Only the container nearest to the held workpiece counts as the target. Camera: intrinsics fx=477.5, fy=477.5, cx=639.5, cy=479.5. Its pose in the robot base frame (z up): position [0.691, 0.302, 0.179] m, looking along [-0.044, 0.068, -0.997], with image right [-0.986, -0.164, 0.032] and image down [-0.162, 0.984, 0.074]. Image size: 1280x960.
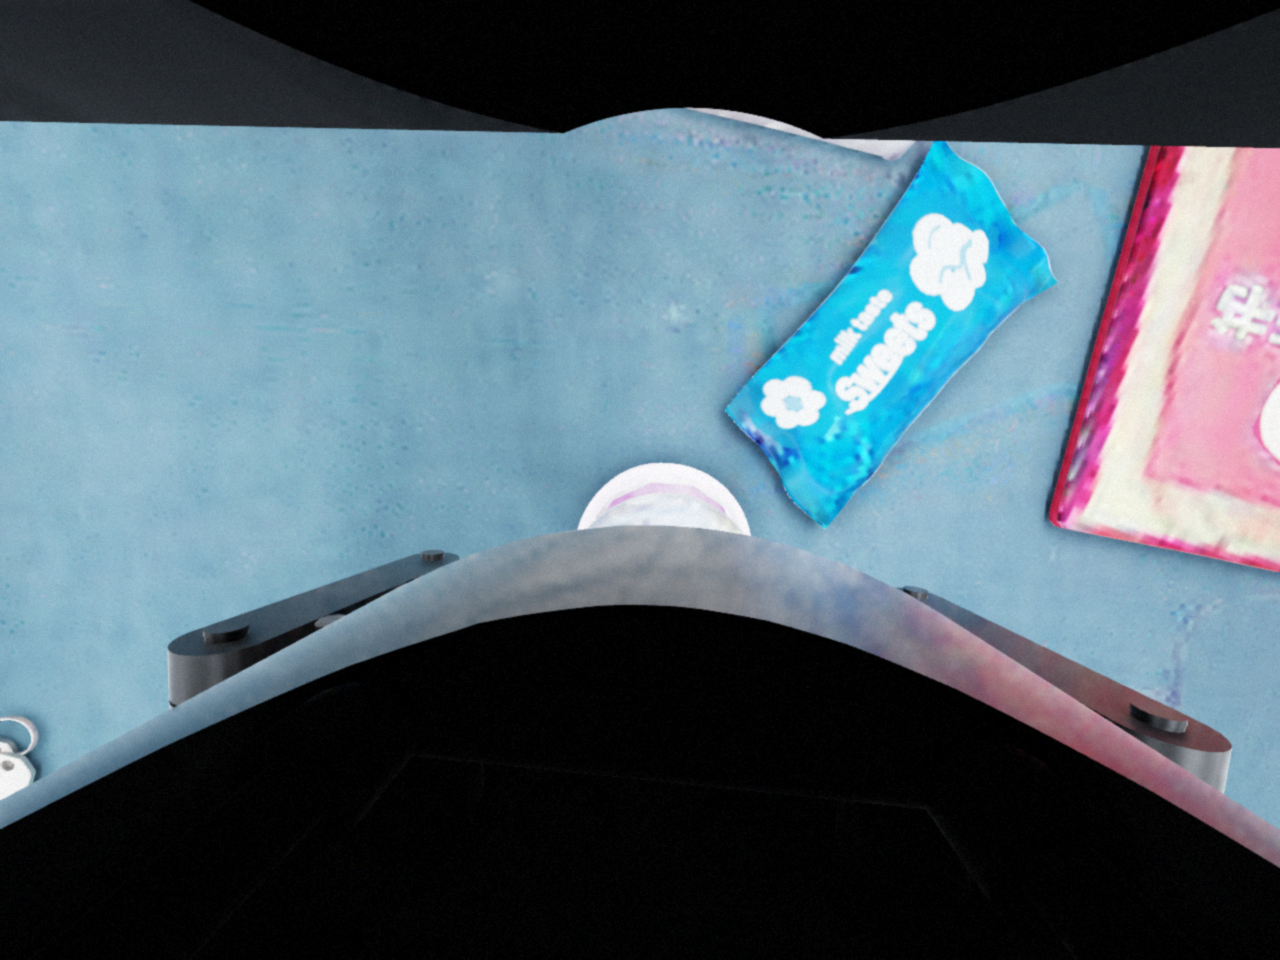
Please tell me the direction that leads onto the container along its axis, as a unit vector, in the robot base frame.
[0.00, 0.00, -1.00]
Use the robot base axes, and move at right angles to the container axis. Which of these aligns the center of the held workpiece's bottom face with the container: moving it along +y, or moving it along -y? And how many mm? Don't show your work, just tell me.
8 mm -y
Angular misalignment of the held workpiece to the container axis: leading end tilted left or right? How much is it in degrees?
6° right
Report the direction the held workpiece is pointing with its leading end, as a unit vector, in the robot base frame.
[-0.09, -0.04, -1.00]
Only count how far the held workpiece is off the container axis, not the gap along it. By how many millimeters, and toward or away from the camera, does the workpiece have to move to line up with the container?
7 mm toward the camera.
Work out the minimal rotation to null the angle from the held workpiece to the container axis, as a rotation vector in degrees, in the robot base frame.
[2, -5, 0]
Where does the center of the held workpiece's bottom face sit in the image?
[664, 588]
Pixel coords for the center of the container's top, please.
[665, 562]
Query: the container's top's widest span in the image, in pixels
169
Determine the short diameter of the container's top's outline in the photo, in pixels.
164
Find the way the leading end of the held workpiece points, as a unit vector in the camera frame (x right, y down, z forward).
[0.06, -0.10, 0.99]
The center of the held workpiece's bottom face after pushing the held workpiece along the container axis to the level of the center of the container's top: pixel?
[663, 585]
